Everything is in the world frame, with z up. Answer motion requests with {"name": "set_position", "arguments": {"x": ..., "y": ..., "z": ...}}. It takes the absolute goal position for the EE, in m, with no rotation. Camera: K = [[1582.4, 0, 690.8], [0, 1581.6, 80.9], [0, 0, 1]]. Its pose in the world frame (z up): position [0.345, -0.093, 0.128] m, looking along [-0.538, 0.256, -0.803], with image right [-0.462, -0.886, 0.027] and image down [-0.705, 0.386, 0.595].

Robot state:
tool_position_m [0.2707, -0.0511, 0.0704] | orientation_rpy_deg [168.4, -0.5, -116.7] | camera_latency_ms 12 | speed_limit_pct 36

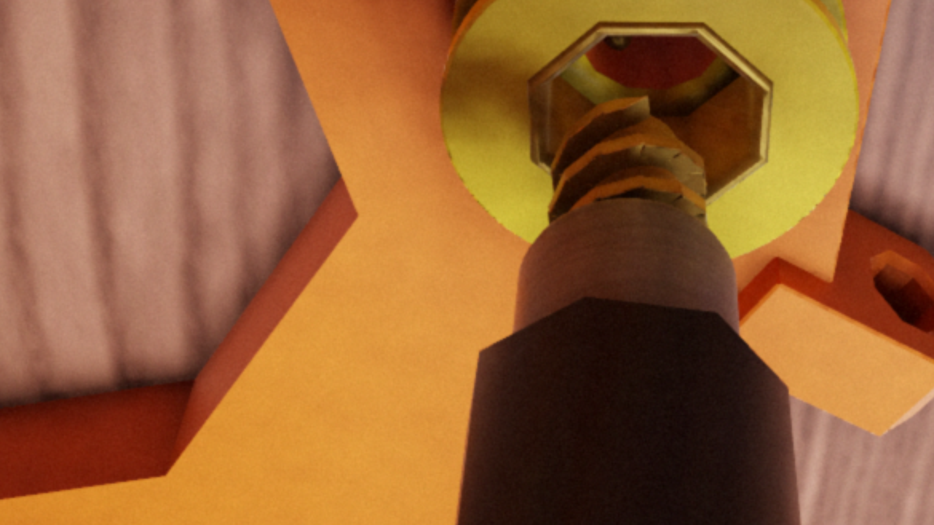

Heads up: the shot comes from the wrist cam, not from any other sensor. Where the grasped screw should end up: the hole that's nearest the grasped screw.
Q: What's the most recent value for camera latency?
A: 12 ms
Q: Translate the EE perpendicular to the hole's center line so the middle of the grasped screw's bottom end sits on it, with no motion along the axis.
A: {"name": "set_position", "arguments": {"x": 0.2716, "y": -0.0534, "z": 0.0704}}
